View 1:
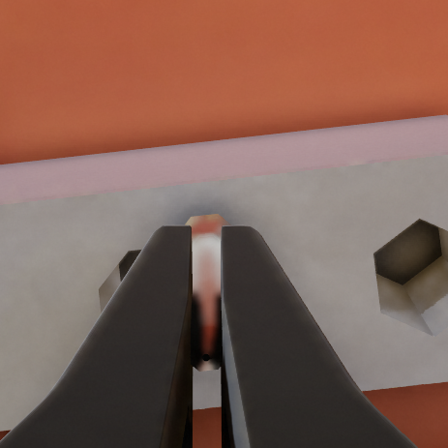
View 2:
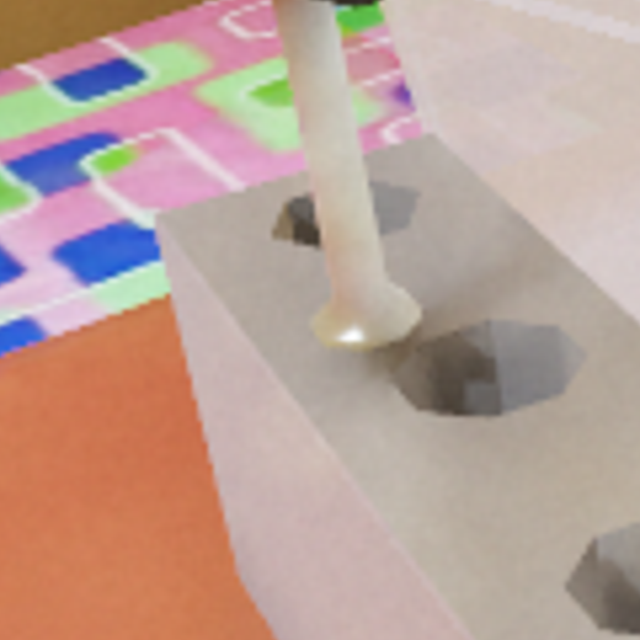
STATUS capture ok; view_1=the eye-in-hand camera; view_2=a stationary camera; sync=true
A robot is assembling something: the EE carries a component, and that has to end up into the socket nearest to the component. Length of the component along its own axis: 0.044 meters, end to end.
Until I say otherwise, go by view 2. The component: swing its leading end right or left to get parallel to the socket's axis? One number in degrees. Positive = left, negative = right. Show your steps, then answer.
Leading end at (369, 334)
20 mm back along its center line: (317, 75)
If it were straight, that would be at (319, 75)
The difference has a component of 2.4 px left
At about 14.76 px/mm, that's 2.4 / 14.76 = 0.2 mm
Its tail end leans asin(0.2 / 20) = 1° that way, so its leading end points right
Answer: 1

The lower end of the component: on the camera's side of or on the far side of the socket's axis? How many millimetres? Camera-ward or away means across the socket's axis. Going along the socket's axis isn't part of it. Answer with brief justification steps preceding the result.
View 2: leading end at (369, 334), socket at (489, 367)
View 1: leading end at (208, 246), socket at (158, 307)
Let g be the gap along the axis, d the offset away from view 2's camera, and s the offset to the right in view 2
s ≈ -8.1 mm
In view 2 it looks 3.8 mm out along the axis: 0.88 g + 0.48 d + 0.01 s = 3.8
In view 1 it looks 4.2 mm across the axis (right is positive): 1.0 d + 0.03 s = 4.2
Solving: g = 2.0 mm, d = 4.4 mm
Answer: far side, 4.4 mm

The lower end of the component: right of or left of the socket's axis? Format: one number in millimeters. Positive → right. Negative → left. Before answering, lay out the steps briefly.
Leading end at (369, 334), socket at (489, 367)
Gap along the axis ≈ 2.0 mm
Pushed straight in, it lands at (374, 358)
Its miss has a component of 111.9 px left
Scale that way ≈ 13.85 px/mm
Offset = 111.9 / 13.85 = 8.1 mm
Answer: -8.1

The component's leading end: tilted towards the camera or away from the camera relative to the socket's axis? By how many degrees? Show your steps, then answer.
If it were straight, the component would be seen about 63° from end-on
It's seen about 63° from end-on
Its tail end leans 63 - 63 = 0°
Answer: 0°
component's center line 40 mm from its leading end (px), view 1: (206, 343)
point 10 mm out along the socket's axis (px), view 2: (469, 242)
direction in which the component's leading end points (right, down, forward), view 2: [0.14, 0.82, 0.56]
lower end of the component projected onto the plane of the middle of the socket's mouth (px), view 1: (208, 243)
